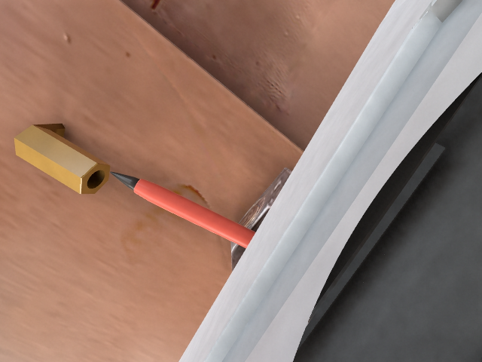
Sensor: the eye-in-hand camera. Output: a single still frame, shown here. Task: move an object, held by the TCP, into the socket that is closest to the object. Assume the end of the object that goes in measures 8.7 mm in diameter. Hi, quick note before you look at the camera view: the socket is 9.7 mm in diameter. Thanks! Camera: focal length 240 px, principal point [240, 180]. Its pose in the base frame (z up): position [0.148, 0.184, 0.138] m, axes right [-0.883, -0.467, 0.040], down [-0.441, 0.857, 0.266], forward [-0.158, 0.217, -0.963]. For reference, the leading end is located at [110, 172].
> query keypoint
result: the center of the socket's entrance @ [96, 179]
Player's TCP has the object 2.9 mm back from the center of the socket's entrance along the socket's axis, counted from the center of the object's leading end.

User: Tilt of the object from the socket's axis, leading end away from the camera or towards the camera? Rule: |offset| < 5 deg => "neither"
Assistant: towards

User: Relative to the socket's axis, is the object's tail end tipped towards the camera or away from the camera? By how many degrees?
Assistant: 11 deg away

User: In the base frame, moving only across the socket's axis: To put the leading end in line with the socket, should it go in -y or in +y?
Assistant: +y

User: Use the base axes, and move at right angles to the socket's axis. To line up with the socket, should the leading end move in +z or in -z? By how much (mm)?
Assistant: 3.2 mm +z

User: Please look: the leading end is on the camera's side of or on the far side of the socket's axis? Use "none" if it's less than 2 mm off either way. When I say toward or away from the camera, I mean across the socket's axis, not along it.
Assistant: none

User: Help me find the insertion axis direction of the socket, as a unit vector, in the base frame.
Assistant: [0.97, 0.01, -0.25]

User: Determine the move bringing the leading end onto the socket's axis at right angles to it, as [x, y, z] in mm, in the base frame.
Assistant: [0.8, 5.1, 3.2]

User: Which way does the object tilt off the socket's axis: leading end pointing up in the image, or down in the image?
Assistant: down

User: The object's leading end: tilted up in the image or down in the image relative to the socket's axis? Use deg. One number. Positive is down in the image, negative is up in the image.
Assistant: 5

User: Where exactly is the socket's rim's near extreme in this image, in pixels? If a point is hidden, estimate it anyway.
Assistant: [90, 176]

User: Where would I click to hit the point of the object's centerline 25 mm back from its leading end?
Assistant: [160, 196]

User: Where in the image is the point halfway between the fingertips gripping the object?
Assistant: [275, 246]

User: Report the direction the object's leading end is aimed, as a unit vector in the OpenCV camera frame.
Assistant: [-0.88, -0.45, -0.11]

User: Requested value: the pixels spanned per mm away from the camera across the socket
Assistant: 1.3

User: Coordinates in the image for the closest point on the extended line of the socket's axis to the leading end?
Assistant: [101, 182]

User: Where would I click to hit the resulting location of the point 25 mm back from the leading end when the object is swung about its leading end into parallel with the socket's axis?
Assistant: [155, 198]

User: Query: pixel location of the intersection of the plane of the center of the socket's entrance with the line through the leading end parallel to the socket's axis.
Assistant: [105, 169]
